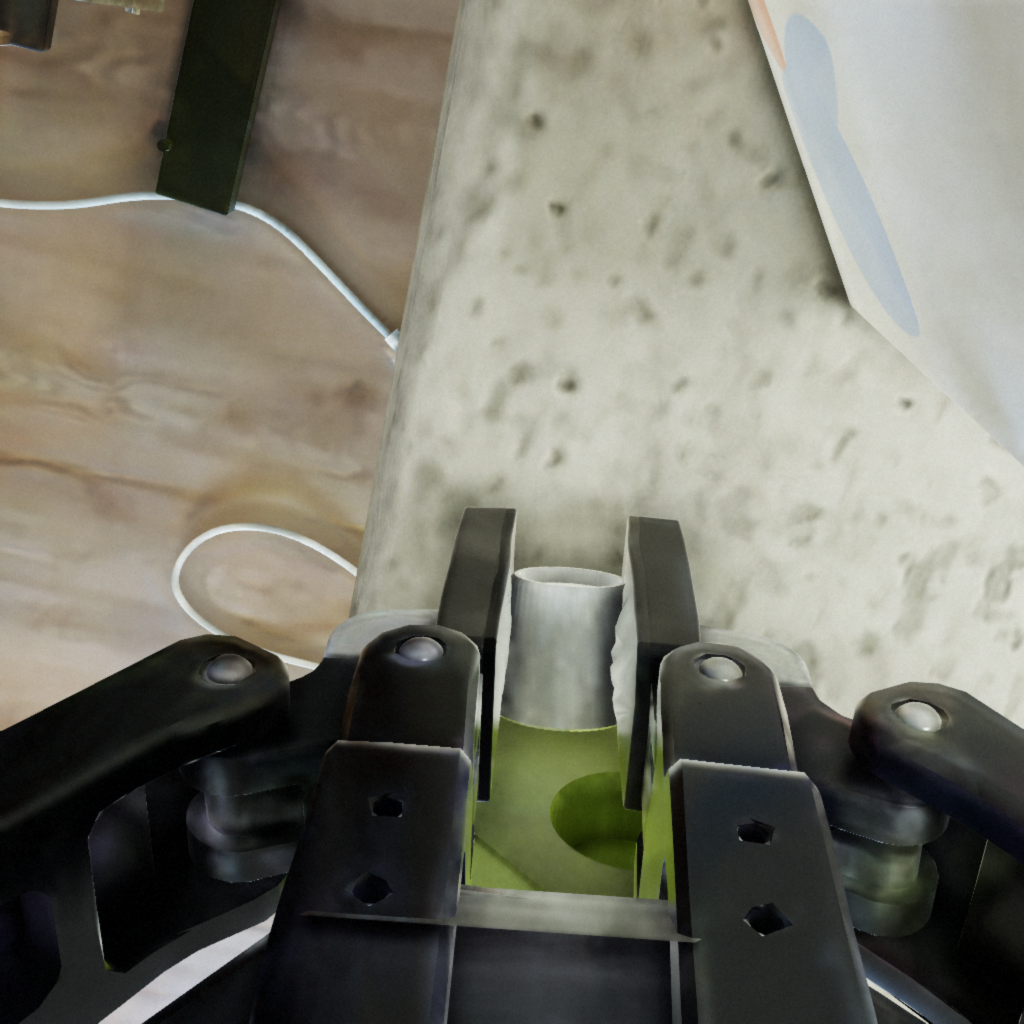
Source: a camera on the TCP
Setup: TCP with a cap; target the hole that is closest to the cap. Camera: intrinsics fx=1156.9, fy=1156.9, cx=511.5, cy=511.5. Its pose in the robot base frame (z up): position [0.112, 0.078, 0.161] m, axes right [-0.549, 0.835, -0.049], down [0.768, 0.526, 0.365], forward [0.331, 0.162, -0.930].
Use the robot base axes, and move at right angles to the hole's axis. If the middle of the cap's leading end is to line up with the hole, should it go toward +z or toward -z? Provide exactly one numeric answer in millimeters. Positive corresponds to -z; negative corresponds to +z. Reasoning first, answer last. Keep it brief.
Move to the right ≈ 10.6 mm, along [-0.48, 0.87, 0.08]
Move away from the viewer ≈ -9.7 mm, along [-0.04, 0.07, -1.00]
z: 10.6 × 0.08 + -9.7 × -1.0 = 10.5 mm
So: -10.5

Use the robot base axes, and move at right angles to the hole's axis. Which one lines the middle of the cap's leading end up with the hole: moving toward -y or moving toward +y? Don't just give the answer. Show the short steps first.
Move to the right ≈ 10.6 mm, along [-0.48, 0.87, 0.08]
Move away from the viewer ≈ -9.7 mm, along [-0.04, 0.07, -1.00]
y: 10.6 × 0.87 + -9.7 × 0.07 = 8.5 mm
So: +y

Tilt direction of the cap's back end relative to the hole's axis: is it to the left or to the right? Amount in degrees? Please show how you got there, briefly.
Leading end at (559, 712)
10 mm back along its center line: (564, 637)
If it were straight, that would be at (566, 644)
The difference has a component of 3.7 px to the left
At about 7.8 px/mm, that's 3.7 / 7.8 = 0.5 mm
Its back end leans asin(0.5 / 10) = 3° that way, so its leading end points to the right
So: Left, 3°

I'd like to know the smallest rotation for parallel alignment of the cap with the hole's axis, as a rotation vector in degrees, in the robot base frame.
[-7, 13, -2]

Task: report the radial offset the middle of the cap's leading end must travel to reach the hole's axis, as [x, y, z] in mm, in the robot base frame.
[-4.7, 8.5, 10.5]

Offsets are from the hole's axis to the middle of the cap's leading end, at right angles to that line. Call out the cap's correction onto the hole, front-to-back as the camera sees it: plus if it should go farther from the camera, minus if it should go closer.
-9.7 mm

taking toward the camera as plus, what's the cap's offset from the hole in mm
-9.7 mm

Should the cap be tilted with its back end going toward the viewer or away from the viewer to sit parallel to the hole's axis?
Toward

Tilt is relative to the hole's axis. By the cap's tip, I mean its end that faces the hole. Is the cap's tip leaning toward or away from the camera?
It's leaning toward the camera.
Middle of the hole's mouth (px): (631, 818)
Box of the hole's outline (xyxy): [549, 771, 712, 871]
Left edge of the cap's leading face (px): (490, 706)
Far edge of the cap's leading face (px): (565, 693)
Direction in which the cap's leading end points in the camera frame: [-0.06, 0.99, 0.12]
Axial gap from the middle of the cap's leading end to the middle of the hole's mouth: 7.9 mm
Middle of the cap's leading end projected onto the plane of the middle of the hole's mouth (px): (554, 763)
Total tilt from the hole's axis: 15°
